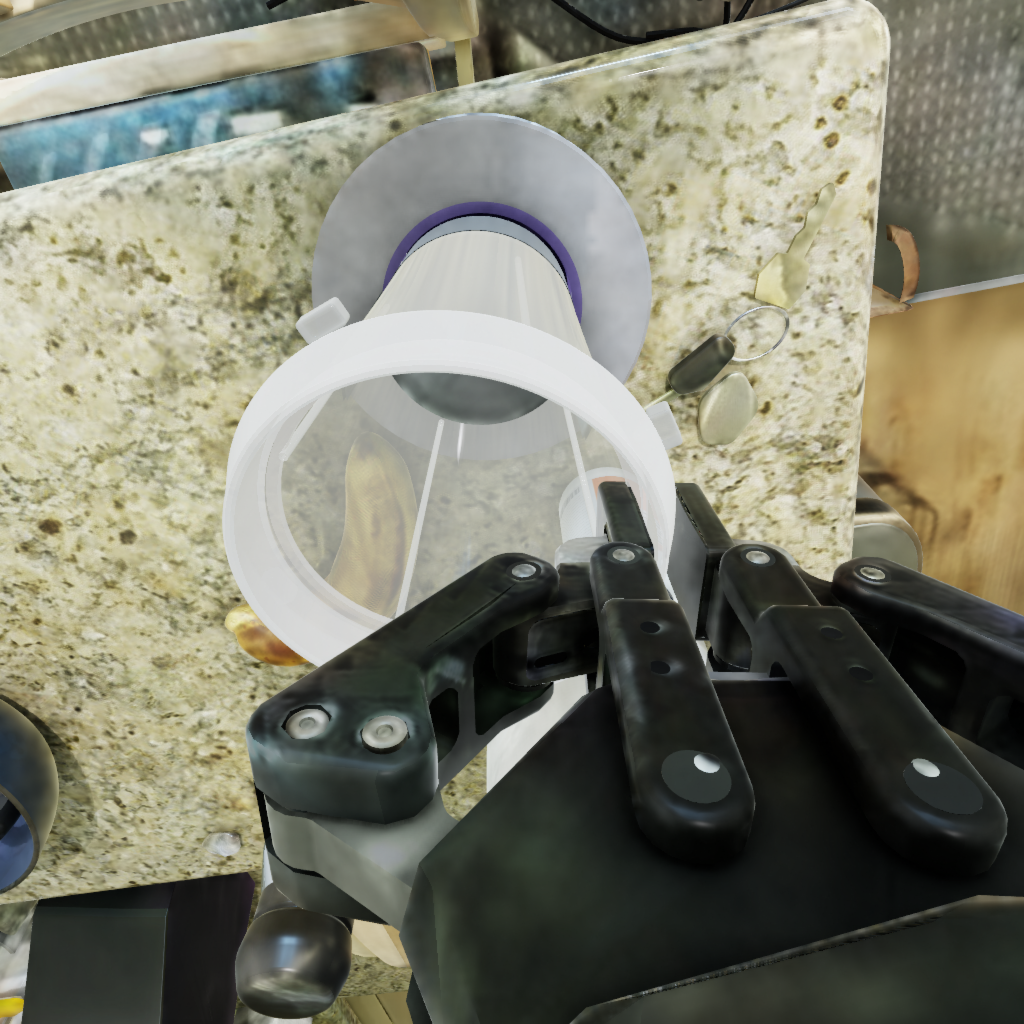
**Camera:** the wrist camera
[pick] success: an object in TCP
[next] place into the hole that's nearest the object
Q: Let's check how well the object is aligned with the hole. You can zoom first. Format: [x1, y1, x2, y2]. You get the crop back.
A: [270, 100, 820, 650]
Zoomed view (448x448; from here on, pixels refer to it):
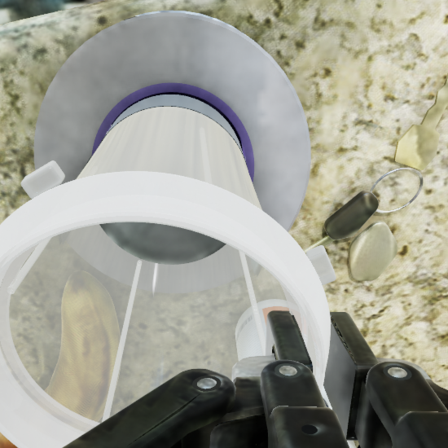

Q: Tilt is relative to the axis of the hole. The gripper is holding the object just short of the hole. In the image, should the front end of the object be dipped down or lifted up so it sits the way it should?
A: down

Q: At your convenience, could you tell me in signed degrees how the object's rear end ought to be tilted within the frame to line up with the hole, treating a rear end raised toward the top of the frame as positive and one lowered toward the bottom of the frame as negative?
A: +5.5°

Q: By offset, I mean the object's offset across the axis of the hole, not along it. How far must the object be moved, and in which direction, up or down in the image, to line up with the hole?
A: 3 mm down

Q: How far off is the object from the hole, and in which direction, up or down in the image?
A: 3 mm up

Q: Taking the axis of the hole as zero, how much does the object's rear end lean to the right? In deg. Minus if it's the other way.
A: -1.3

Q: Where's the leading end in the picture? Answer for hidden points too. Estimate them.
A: (172, 168)

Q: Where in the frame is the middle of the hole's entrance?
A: (173, 171)

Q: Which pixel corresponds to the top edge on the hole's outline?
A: (171, 92)

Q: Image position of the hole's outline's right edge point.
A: (246, 170)

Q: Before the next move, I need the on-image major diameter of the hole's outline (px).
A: 149

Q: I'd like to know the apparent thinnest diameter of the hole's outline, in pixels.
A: 145

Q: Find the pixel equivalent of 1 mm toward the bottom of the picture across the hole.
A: 2.0

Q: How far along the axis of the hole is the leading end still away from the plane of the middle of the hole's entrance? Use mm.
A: 6 mm

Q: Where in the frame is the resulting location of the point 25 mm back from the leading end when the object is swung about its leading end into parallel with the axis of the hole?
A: (171, 182)

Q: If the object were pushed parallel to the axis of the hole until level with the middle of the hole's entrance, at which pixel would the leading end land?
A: (172, 165)

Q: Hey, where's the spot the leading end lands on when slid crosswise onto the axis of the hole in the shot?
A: (172, 174)
